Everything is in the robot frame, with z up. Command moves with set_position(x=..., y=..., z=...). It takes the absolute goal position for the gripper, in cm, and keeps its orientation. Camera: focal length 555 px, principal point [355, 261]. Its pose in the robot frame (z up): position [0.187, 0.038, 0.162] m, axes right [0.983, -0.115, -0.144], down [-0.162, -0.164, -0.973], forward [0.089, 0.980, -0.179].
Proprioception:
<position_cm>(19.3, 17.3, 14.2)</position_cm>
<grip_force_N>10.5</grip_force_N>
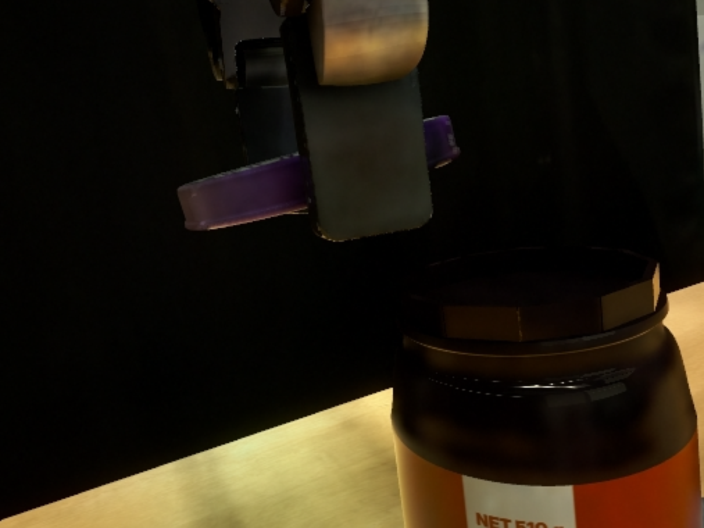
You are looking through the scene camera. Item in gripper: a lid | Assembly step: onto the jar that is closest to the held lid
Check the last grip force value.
10.5 N

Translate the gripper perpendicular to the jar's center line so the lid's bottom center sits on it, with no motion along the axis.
set_position(x=23.6, y=16.4, z=14.2)
